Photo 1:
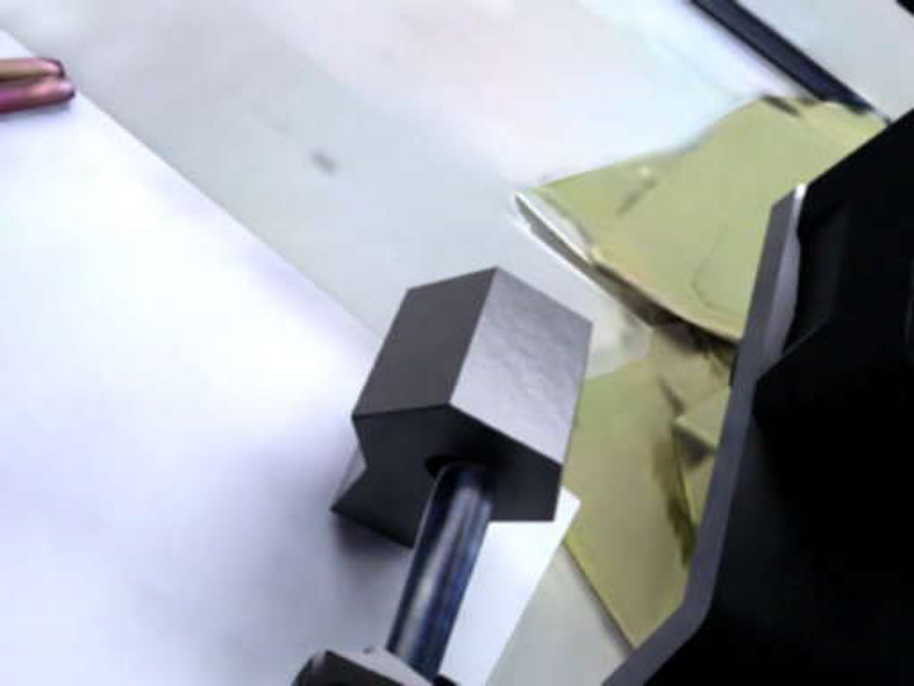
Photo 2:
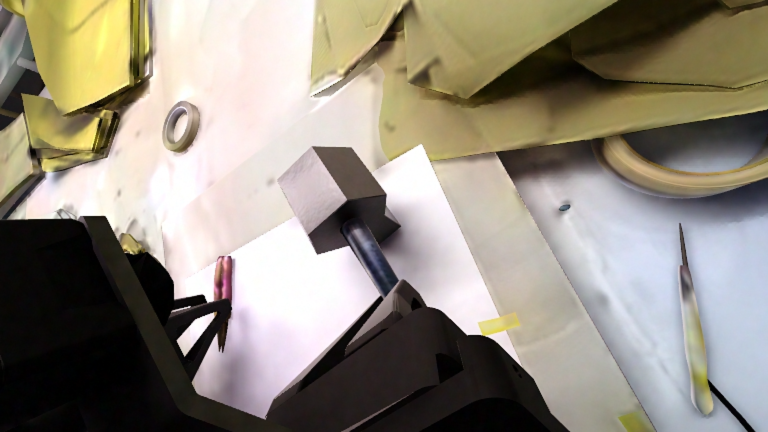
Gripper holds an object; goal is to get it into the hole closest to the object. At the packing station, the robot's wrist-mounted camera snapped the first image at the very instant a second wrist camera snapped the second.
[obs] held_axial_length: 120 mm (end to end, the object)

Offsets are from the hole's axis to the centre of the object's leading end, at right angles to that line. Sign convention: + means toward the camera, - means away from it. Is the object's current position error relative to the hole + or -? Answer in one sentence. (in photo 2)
The error is +.
